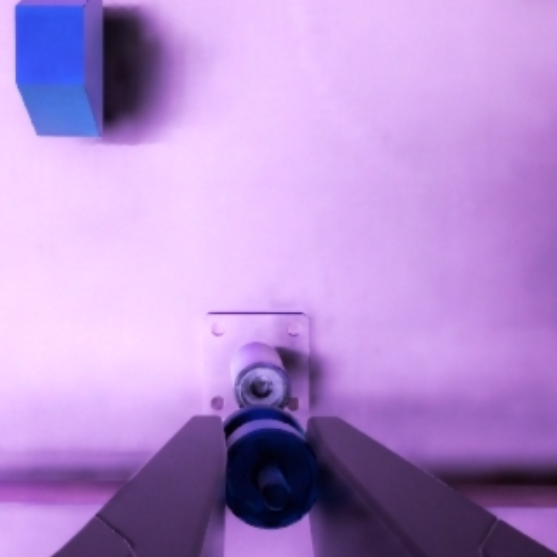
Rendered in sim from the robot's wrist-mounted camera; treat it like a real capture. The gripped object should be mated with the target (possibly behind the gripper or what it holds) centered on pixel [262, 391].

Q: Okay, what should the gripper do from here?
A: Swing the gripped object's tail end 2.5° left and 5.9° farther from the camera, pivoting on its leading end. Shift the gripped object 2 mm right and 8 mm closer to the camera. Then push it straight on.
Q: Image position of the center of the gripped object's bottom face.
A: (260, 451)
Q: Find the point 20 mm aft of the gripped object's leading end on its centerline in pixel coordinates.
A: (275, 491)
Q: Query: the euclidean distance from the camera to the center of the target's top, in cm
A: 11.5 cm
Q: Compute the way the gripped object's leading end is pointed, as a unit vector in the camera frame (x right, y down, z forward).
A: [0.00, -0.01, 1.00]
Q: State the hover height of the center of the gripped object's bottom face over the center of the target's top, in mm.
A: 3 mm
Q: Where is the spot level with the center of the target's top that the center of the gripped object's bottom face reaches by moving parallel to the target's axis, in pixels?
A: (259, 445)
